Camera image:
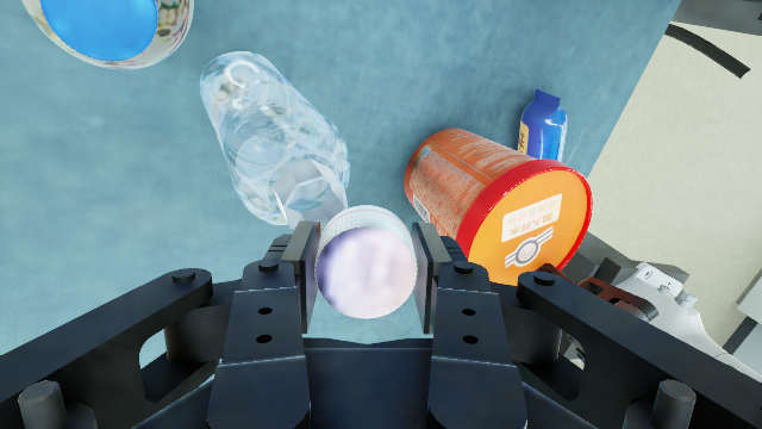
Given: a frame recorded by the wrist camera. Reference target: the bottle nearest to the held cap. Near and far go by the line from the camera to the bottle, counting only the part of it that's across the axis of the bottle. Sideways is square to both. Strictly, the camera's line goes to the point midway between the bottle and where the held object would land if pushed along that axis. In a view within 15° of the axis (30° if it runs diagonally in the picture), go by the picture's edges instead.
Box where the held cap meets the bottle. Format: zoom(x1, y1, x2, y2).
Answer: zoom(230, 130, 440, 340)
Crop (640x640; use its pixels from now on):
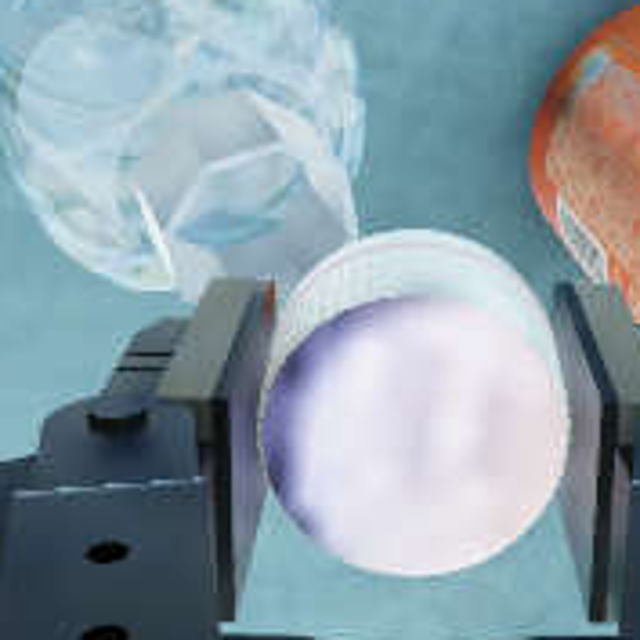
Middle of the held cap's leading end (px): (414, 366)
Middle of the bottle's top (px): (264, 234)
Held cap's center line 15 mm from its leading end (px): (414, 420)
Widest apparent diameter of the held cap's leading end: 284 px
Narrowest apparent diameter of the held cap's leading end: 264 px
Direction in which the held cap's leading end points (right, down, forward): [-0.03, -0.30, 0.95]
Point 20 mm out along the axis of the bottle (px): (316, 314)
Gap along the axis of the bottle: 33.2 mm
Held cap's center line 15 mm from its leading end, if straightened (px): (470, 444)
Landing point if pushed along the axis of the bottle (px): (316, 228)
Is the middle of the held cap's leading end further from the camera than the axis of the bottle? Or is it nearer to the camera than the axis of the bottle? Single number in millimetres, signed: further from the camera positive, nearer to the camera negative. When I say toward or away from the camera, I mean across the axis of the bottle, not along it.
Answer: 3.8
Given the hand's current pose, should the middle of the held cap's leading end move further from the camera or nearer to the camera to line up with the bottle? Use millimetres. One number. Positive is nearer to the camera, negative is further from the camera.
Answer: 3.8
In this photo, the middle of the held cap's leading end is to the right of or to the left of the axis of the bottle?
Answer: Right
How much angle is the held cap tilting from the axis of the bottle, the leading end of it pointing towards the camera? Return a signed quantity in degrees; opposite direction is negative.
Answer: -23.9
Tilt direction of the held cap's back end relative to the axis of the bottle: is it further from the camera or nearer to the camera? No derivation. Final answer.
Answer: Nearer
